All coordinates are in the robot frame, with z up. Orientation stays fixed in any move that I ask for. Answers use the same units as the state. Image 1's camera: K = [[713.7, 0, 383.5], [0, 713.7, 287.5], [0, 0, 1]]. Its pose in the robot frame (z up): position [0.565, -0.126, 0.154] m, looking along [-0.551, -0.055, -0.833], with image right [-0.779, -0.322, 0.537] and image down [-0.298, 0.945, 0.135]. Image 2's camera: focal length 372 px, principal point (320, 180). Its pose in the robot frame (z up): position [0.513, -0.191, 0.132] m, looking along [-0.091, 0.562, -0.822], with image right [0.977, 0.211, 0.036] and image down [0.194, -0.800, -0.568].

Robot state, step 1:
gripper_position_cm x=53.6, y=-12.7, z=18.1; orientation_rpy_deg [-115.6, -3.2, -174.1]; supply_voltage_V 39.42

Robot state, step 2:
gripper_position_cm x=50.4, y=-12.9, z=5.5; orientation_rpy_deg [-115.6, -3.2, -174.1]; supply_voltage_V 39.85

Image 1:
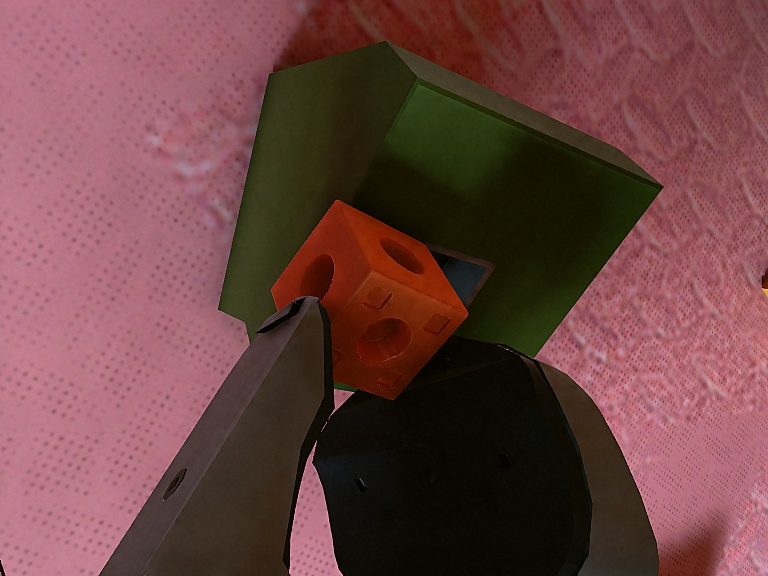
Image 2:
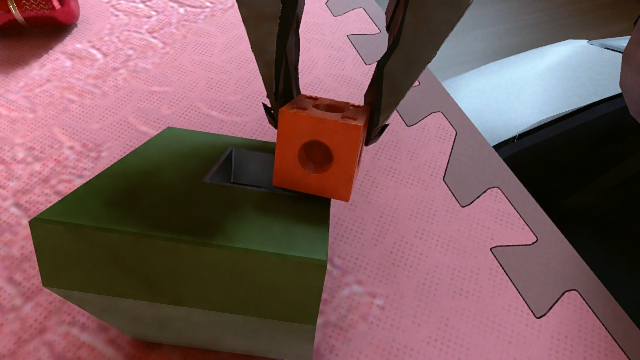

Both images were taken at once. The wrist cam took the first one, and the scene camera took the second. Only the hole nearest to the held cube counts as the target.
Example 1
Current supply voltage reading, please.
39.85 V

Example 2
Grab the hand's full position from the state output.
x=50.4, y=-12.9, z=5.5

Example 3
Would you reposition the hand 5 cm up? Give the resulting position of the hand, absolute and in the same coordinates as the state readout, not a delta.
x=50.4, y=-12.9, z=10.5

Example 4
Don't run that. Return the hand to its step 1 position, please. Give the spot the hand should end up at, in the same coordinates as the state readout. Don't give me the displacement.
x=53.6, y=-12.7, z=18.1
